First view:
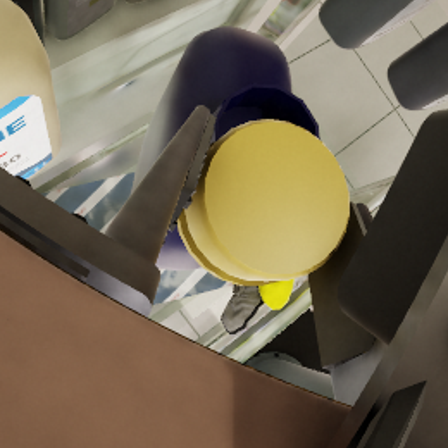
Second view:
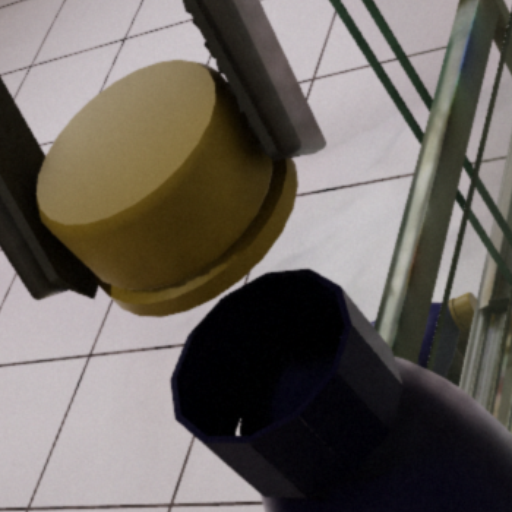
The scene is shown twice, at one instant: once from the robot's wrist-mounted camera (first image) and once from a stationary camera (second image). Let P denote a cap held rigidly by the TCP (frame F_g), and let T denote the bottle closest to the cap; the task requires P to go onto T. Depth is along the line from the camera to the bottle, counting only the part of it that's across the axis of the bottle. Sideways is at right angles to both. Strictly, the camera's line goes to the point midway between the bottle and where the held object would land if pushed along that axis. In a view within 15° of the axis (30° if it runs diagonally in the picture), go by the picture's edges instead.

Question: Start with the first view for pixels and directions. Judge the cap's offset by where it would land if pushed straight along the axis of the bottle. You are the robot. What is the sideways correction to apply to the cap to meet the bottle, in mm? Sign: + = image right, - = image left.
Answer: +10.0 mm
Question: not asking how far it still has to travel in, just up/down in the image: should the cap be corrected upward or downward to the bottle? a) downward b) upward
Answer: b
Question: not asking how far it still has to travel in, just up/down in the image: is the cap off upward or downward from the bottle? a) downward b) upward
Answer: a
